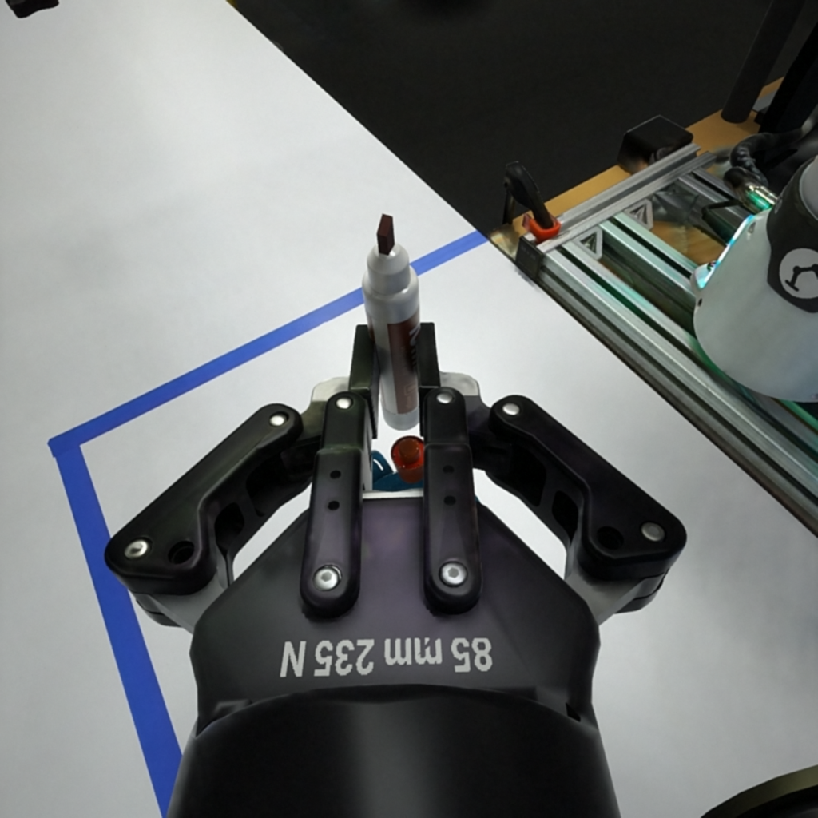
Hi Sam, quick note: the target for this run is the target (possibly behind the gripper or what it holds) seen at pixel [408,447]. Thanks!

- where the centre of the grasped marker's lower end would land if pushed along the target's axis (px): (405, 432)
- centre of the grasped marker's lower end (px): (402, 413)
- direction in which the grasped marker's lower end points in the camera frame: [0.03, 0.44, 0.90]
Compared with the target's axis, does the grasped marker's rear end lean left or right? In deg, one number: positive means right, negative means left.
1
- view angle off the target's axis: 27 degrees
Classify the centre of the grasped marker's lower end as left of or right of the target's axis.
left
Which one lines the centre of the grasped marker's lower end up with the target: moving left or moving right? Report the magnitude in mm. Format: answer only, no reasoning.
right, 0.9 mm
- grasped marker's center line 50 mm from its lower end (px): (397, 354)
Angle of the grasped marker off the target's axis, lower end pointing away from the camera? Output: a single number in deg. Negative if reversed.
5
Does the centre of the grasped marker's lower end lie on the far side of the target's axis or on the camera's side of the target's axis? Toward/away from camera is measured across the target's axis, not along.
far side
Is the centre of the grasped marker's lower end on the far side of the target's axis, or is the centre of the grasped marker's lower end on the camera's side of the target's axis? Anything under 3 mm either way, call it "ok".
far side
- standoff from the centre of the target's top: 18.7 mm
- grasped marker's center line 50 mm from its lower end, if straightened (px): (394, 345)
